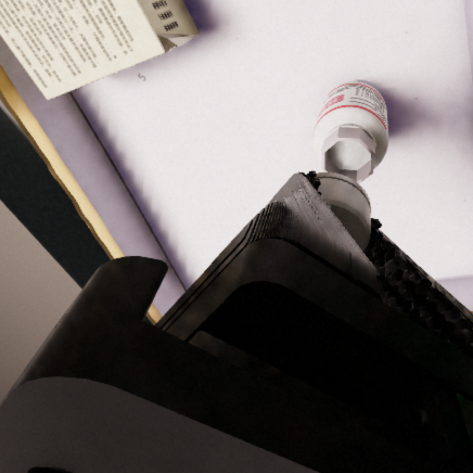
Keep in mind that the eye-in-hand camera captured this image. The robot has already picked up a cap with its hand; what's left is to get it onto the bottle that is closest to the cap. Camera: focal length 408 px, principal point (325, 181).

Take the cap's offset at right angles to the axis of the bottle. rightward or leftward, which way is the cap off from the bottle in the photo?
leftward
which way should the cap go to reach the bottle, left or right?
right
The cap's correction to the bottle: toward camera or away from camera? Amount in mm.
Away from camera, 1.9 mm.
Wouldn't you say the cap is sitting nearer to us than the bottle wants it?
Yes
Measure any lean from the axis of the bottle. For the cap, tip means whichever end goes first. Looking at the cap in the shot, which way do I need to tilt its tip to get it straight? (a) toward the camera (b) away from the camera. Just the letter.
b
